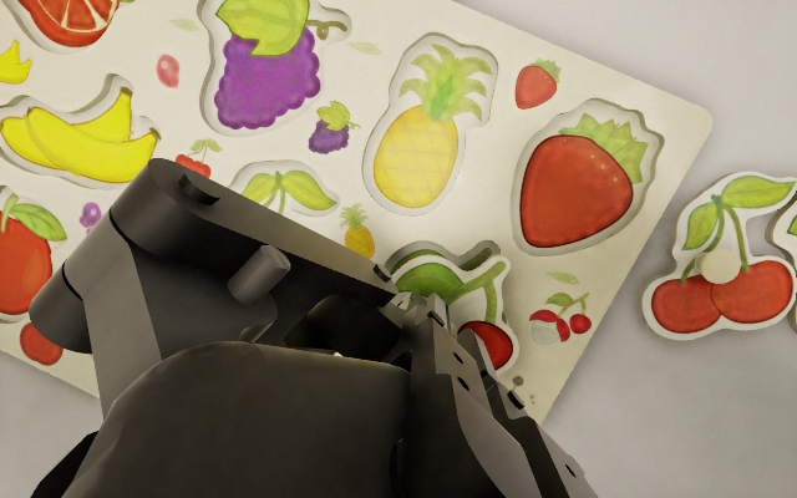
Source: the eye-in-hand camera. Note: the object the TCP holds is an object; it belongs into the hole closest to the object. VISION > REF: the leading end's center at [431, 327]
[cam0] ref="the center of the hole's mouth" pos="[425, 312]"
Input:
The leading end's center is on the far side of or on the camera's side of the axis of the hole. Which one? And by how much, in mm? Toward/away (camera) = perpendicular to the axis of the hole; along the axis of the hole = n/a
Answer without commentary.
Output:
far side, 3.1 mm

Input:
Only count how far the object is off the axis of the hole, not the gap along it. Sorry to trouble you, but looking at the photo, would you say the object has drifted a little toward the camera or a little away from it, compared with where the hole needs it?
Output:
away

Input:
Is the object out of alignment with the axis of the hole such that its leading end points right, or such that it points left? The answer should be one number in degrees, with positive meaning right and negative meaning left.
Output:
1.0

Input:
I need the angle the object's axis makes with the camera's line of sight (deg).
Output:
19.8°

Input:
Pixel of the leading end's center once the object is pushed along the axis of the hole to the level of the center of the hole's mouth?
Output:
[431, 320]
